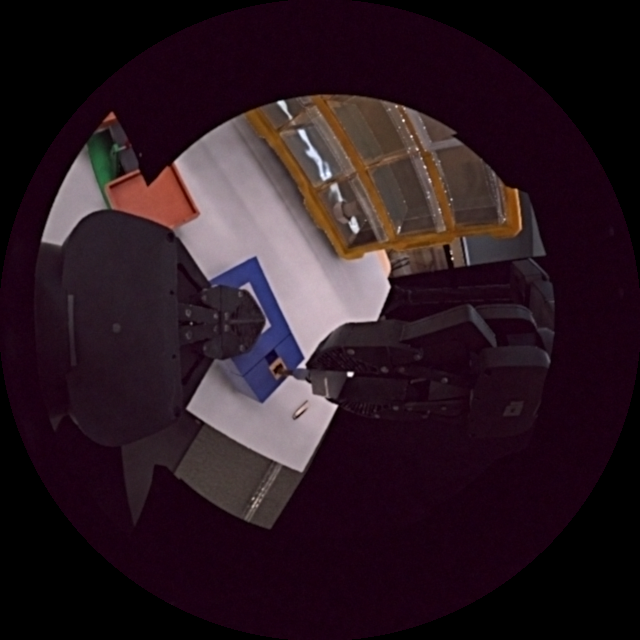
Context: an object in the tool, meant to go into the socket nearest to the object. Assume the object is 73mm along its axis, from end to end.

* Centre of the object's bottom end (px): (277, 371)
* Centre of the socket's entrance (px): (278, 368)
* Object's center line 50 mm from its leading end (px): (316, 375)
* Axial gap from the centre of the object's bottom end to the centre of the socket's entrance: 2.7 mm
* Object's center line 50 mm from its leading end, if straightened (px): (312, 379)
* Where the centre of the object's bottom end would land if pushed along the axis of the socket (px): (276, 371)
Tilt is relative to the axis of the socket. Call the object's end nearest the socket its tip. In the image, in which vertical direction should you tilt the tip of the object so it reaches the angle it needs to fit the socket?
Up
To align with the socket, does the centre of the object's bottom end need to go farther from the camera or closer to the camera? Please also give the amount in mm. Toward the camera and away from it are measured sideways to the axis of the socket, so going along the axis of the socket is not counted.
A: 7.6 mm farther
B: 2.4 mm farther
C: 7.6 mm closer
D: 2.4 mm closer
B
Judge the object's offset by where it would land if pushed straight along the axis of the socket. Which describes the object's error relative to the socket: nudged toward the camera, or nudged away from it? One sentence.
It's nudged toward the camera.
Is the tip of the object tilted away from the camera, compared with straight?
No
